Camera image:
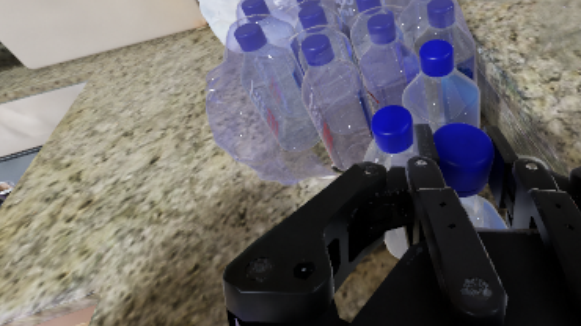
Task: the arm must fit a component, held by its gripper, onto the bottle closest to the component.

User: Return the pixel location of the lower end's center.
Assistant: (457, 171)
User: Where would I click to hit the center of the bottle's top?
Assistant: (458, 206)
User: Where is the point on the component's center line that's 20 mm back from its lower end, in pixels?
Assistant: (462, 142)
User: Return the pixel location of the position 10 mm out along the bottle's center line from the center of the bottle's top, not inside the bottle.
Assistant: (457, 196)
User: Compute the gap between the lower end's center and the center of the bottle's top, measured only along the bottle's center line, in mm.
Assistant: 27.9 mm
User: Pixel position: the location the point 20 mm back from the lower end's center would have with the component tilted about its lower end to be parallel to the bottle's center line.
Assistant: (455, 146)
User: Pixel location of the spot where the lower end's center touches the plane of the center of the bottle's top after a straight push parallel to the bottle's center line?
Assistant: (459, 200)
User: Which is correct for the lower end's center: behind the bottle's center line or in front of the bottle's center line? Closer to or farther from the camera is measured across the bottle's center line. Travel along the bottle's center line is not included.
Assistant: Behind
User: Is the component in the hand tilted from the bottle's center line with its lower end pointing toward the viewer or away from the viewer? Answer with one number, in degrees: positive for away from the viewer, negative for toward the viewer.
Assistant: -7
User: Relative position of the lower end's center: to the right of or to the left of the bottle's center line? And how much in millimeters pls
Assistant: Right, 0.6 mm
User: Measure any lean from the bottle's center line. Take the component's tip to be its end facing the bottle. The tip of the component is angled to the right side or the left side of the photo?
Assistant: It is angled to the left side.
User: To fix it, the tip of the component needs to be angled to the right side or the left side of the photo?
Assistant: It needs to be angled to the right side.
